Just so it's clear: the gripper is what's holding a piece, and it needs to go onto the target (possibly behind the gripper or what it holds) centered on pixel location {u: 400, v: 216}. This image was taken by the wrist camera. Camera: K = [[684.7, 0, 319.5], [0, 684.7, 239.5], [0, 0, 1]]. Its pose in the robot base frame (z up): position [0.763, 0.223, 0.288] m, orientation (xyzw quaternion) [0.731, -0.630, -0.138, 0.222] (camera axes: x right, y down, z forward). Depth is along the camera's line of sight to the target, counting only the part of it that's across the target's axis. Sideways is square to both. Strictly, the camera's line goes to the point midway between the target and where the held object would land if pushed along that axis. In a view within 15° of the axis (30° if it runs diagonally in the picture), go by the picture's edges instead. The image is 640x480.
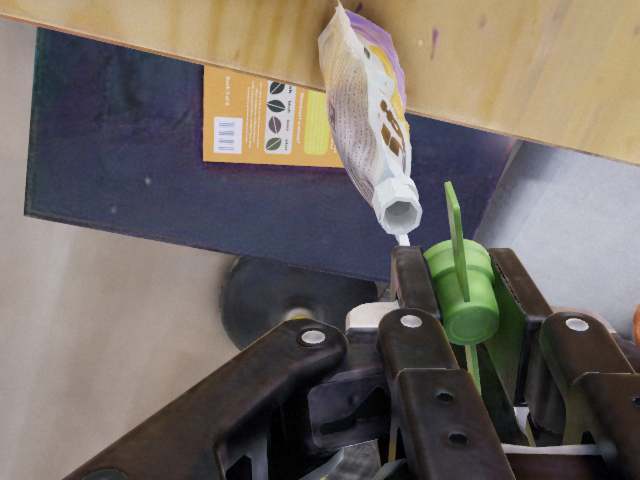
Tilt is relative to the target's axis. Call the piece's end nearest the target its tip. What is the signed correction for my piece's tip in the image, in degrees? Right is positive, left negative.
-4°

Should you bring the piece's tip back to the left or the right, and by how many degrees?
The left, 4°

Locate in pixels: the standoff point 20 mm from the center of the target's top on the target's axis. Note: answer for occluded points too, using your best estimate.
(414, 253)

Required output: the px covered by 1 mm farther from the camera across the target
3.1

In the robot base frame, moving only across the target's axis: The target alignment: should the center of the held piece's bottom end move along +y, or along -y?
+y

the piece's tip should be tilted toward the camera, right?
no

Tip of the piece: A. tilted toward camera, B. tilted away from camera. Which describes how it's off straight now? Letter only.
A

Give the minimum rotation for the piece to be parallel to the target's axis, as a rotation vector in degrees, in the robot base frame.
[-1, 9, 0]

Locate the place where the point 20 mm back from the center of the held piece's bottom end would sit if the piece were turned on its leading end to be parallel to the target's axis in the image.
(474, 315)

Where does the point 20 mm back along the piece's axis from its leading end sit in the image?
(472, 327)

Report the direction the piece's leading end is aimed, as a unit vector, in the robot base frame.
[0.16, 0.02, -0.99]

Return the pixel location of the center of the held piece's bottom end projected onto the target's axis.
(421, 270)

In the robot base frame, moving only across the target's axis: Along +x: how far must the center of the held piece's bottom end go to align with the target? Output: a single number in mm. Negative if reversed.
-2.0

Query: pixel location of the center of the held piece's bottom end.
(452, 266)

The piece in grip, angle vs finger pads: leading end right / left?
Left

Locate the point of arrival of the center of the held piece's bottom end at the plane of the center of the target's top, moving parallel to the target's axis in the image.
(427, 213)
